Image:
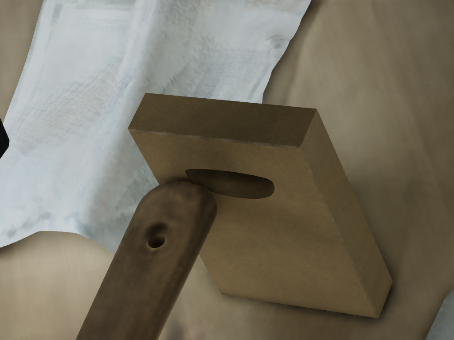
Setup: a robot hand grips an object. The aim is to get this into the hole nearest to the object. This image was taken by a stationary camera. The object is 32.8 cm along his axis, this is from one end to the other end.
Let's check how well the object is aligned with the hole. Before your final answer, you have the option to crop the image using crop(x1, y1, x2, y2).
crop(10, 60, 290, 340)
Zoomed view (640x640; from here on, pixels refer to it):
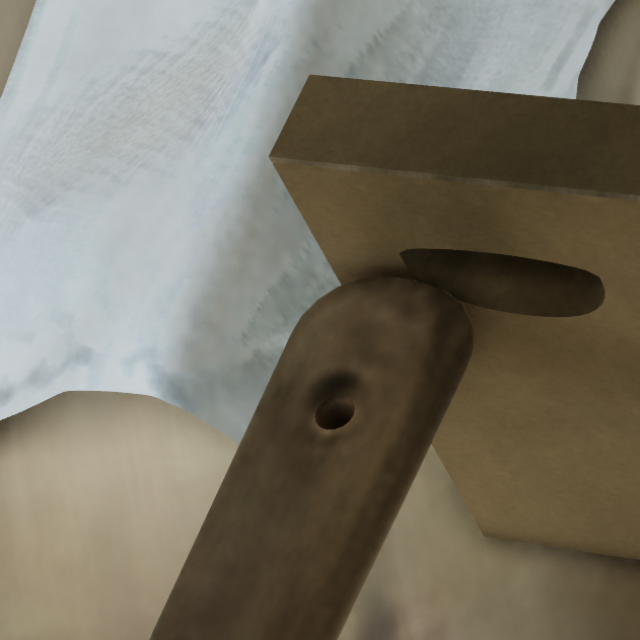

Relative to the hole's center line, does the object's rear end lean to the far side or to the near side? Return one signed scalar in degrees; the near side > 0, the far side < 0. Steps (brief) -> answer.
If it were straight, the object would be seen about 61° from end-on
It's seen about 60° from end-on
Its rear end leans 61 - 60 = 1° to the near side, so its leading end points to the far side
Final answer: 1

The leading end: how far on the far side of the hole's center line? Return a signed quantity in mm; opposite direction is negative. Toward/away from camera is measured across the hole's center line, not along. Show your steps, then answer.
Leading end at [411, 298], hole at [507, 284]
Gap along the axis ≈ 2.2 mm
Pushed straight in, it lands at [416, 286]
Its miss has a component of 39.8 px to the far side
Scale that way ≈ 3.49 px/mm
Offset = 39.8 / 3.49 = 11.4 mm
Final answer: 11.4

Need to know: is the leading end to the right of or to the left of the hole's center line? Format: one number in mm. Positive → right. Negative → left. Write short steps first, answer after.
Leading end at [411, 298], hole at [507, 284]
Gap along the axis ≈ 2.2 mm
Pushed straight in, it lands at [416, 286]
Its miss has a component of 82.0 px left
Scale that way ≈ 7.05 px/mm
Offset = 82.0 / 7.05 = 11.6 mm
Final answer: -11.6
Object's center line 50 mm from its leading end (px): [276, 584]
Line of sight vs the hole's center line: 60°
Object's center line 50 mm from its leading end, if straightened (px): [276, 587]
